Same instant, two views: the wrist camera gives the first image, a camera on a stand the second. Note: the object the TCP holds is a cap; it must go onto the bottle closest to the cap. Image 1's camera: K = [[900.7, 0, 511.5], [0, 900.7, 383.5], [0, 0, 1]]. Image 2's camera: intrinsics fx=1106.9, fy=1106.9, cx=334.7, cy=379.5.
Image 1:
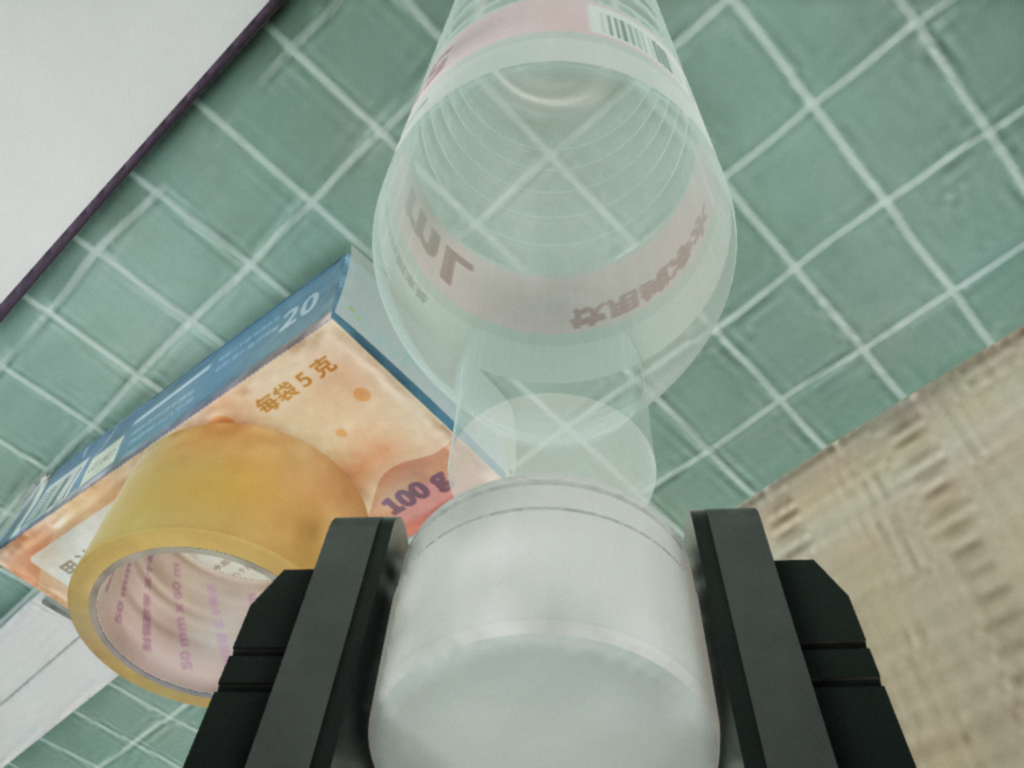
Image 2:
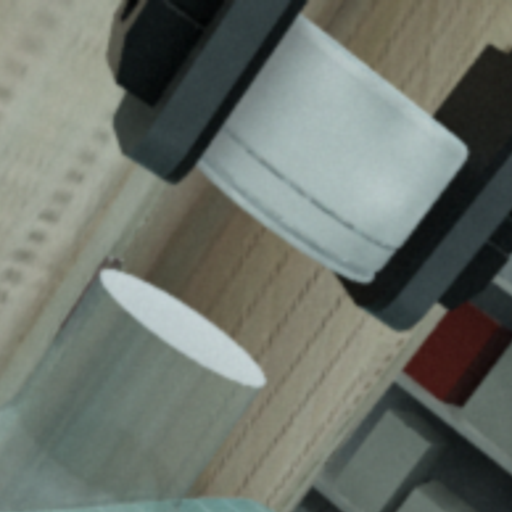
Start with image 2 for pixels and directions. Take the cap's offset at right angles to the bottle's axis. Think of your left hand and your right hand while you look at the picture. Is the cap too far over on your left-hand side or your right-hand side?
It's too far over on the right-hand side.
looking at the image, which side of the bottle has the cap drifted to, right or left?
right
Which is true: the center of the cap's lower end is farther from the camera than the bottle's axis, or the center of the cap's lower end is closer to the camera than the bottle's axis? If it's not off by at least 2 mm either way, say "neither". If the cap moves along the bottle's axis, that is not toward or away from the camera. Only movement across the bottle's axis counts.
neither
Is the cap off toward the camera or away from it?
toward
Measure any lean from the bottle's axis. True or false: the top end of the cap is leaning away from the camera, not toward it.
False
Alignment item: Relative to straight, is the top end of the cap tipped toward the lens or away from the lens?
The top end is tipped 4° toward the lens.
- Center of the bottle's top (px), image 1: (551, 477)
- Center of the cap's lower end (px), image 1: (546, 589)
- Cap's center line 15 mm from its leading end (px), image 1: (544, 705)
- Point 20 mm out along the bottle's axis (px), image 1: (550, 601)
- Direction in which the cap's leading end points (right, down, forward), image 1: [0.05, -0.51, 0.86]
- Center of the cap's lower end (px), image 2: (275, 209)
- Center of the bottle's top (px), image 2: (184, 327)
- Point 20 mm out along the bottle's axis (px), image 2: (270, 203)
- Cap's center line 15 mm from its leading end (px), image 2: (346, 113)
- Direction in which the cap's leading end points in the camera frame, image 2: [-0.60, 0.76, 0.24]
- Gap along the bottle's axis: 19.9 mm
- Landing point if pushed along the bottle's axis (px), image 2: (189, 333)
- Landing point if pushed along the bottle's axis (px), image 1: (547, 467)
